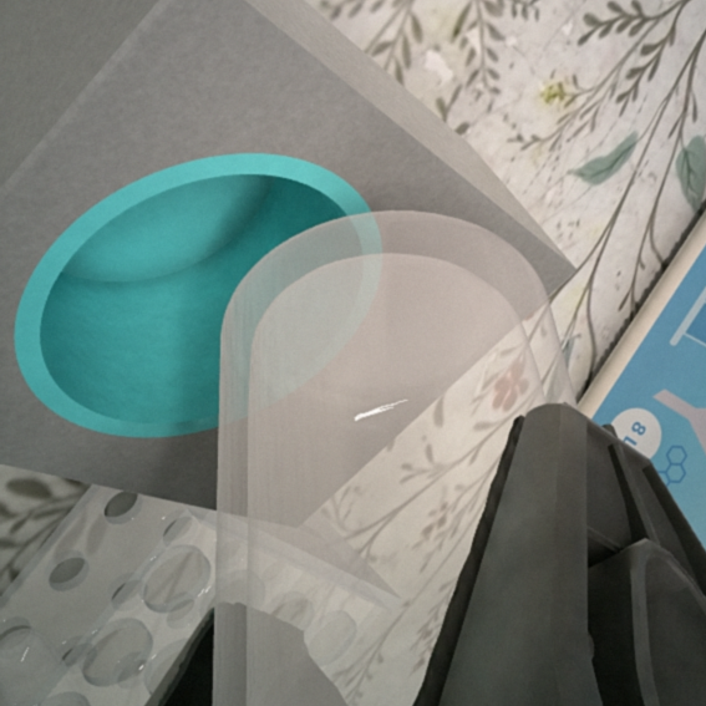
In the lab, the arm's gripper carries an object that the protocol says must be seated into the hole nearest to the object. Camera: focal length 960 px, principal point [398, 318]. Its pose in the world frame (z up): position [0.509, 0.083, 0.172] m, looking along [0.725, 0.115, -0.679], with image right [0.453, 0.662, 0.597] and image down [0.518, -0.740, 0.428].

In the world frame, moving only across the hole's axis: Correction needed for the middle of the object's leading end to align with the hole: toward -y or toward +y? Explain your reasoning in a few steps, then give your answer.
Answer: Move to the right ≈ -19.9 mm, along [0.20, 0.95, 0.25]
Move away from the viewer ≈ -4.5 mm, along [0.97, -0.17, -0.16]
y: -19.9 × 0.95 + -4.5 × -0.17 = -18.1 mm
Answer: -y
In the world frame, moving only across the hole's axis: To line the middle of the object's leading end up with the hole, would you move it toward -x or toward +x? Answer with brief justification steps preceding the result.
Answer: Move to the right ≈ -19.9 mm, along [0.20, 0.95, 0.25]
Move away from the viewer ≈ -4.5 mm, along [0.97, -0.17, -0.16]
x: -19.9 × 0.2 + -4.5 × 0.97 = -8.3 mm
Answer: -x
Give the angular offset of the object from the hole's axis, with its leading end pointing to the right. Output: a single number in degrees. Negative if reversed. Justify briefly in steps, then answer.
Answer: Leading end at [384, 312]
30 mm back along its center line: [408, 512]
If it were straight, that would be at [496, 487]
The difference has a component of 88.9 px to the left
At about 8.75 px/mm, that's 88.9 / 8.75 = 10.2 mm
Its back end leans asin(10.2 / 30) = 20° that way, so its leading end points to the right
Answer: 20
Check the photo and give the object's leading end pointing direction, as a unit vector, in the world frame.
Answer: [0.03, 0.57, -0.82]
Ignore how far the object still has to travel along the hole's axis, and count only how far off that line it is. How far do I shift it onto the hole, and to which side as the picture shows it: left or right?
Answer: 19.9 mm to the left
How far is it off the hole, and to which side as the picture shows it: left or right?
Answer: 19.9 mm to the right
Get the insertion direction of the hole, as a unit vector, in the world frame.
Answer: [-0.11, 0.28, -0.95]
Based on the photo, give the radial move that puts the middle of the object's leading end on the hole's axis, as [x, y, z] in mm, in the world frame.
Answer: [-8.5, -18.1, -4.2]
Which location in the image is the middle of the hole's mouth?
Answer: [212, 310]
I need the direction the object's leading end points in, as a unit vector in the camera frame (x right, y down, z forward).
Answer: [-0.10, -0.76, 0.64]
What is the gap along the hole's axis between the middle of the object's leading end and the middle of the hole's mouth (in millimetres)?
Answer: 11.1
